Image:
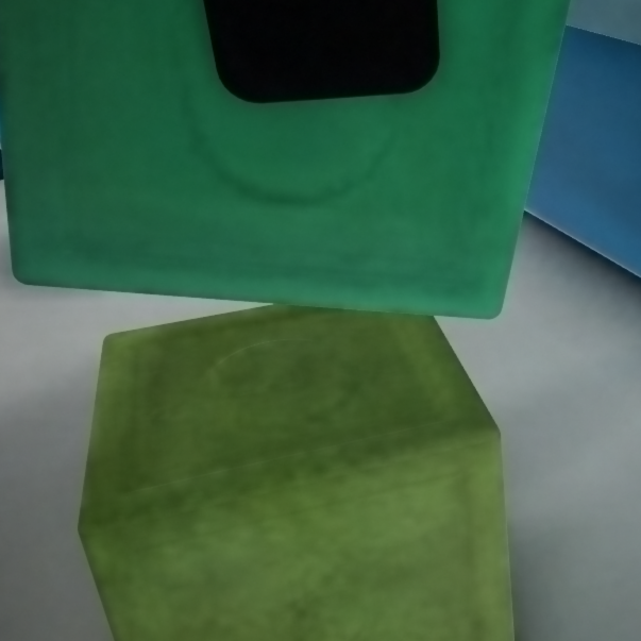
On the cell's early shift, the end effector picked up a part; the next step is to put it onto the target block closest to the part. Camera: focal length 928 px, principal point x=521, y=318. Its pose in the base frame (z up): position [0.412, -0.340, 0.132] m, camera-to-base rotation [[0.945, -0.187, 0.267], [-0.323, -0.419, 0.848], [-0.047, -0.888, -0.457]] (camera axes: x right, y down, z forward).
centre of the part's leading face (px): x=284, y=206
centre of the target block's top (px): x=279, y=374
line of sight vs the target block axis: 61°
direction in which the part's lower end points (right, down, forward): [-0.19, 0.84, 0.51]
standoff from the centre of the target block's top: 27.2 mm
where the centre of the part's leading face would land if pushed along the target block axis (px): x=314, y=374
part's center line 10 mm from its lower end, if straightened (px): x=272, y=135

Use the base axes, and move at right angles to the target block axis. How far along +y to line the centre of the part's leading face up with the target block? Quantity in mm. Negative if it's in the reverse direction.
2.2

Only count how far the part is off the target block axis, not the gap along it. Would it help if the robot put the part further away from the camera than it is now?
Yes

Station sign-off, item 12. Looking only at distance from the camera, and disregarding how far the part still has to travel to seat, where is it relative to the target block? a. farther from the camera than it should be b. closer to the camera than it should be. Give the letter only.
b

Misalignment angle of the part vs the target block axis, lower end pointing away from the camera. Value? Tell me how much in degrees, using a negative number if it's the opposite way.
8

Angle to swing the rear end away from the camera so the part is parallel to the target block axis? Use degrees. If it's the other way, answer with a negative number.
8

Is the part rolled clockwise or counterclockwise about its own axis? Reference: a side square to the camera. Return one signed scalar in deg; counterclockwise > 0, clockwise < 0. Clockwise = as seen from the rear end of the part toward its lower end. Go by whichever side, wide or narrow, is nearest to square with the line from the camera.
-2

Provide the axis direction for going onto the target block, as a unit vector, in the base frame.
[0.00, 0.00, -1.00]

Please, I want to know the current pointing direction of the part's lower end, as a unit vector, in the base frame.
[-0.20, 0.14, -0.97]

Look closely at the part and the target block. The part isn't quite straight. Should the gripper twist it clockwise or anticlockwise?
anticlockwise

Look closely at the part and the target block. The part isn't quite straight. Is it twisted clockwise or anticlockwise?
clockwise

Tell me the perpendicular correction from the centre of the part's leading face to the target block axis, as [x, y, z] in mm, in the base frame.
[-4.9, 2.2, 0.0]
